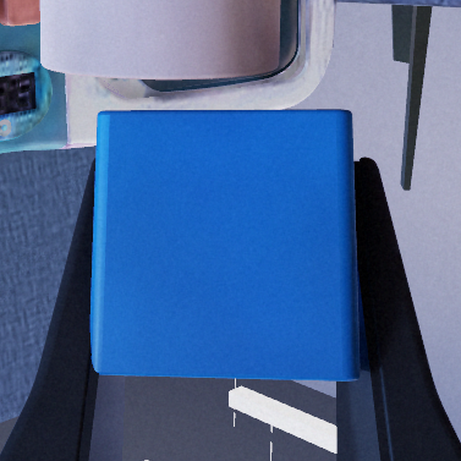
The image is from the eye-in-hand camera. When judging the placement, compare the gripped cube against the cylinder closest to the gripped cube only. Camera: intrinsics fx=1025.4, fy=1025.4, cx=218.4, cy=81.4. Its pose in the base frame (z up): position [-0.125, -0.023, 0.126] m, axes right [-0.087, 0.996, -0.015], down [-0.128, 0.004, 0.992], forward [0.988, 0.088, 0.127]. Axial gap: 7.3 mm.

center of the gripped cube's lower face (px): (234, 122)
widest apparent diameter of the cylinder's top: 238 px
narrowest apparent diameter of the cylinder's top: 27 px
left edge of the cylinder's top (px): (41, 63)
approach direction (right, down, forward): [0.02, -0.99, -0.13]
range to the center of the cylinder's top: 12.4 cm
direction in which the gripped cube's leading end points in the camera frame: [0.01, -0.99, 0.14]
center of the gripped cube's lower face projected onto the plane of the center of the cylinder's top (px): (235, 63)
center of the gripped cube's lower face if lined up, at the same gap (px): (160, 125)

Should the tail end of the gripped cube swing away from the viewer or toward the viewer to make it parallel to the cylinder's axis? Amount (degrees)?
away, 15.3 degrees

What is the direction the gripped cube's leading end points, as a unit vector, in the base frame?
[0.26, 0.02, -0.96]

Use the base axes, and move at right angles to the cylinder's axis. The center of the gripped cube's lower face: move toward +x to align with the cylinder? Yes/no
no

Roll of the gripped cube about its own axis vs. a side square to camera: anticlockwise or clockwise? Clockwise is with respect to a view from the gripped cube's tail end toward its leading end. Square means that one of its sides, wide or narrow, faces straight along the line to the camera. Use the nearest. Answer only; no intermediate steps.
anticlockwise

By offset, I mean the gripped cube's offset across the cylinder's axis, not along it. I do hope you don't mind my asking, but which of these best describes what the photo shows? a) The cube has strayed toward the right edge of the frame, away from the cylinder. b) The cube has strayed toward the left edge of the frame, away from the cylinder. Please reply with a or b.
a

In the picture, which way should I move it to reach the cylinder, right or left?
left

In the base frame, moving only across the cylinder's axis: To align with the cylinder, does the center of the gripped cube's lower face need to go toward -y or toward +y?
-y

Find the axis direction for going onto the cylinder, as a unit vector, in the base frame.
[0.00, 0.00, -1.00]

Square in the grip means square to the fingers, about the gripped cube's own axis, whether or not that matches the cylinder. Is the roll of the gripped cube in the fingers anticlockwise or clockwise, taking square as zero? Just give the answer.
anticlockwise

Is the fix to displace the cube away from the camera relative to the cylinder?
No
